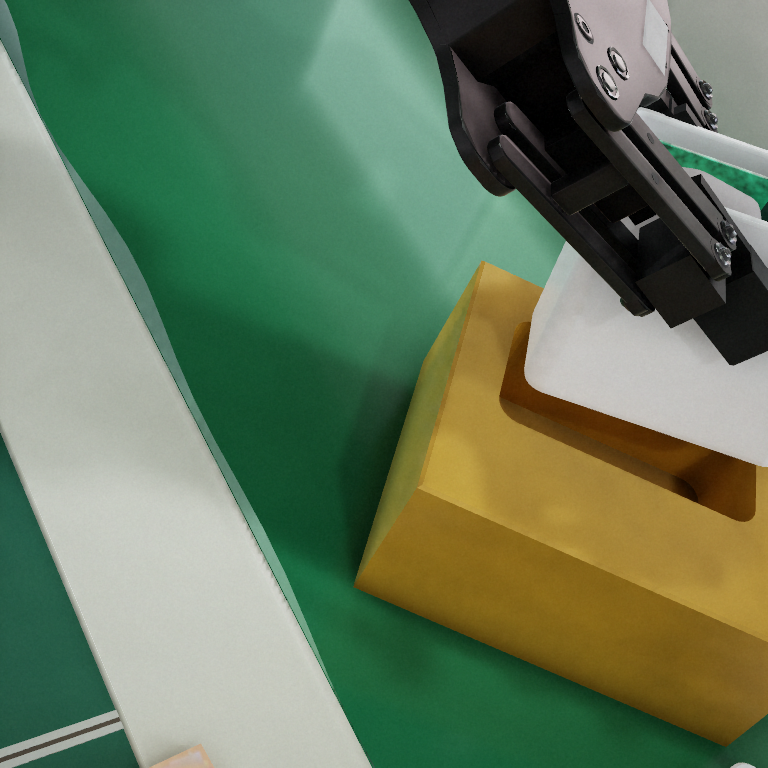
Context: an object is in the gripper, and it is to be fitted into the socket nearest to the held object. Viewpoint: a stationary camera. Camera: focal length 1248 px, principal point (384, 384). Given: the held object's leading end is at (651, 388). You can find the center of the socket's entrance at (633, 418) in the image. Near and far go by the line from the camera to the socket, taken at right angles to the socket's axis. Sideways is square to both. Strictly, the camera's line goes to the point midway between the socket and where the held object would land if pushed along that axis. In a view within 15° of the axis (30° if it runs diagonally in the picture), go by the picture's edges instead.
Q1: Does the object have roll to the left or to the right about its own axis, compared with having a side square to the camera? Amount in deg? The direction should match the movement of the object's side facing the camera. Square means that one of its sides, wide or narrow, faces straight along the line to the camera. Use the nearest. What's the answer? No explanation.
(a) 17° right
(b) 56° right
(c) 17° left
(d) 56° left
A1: a
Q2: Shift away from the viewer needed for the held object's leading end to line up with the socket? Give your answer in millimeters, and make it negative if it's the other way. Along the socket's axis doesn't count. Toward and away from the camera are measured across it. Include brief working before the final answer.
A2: Bottom at (651, 388), socket at (633, 418)
Gap along the axis ≈ 7.2 mm
Pushed straight in, it lands at (635, 408)
Its miss has a component of 9.7 px away from the viewer
Scale that way ≈ 2.77 px/mm
Offset = 9.7 / 2.77 = 3.5 mm
Answer: -3.5
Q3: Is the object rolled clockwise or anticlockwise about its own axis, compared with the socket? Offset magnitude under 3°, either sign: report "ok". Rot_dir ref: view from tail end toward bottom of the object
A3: ok
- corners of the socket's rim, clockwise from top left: (518, 314), (756, 423), (755, 529), (495, 412)
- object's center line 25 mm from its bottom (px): (699, 304)
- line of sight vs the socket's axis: 51°
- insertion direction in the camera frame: [-0.35, 0.63, 0.69]
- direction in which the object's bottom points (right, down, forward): [-0.27, 0.71, 0.65]
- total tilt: 7°
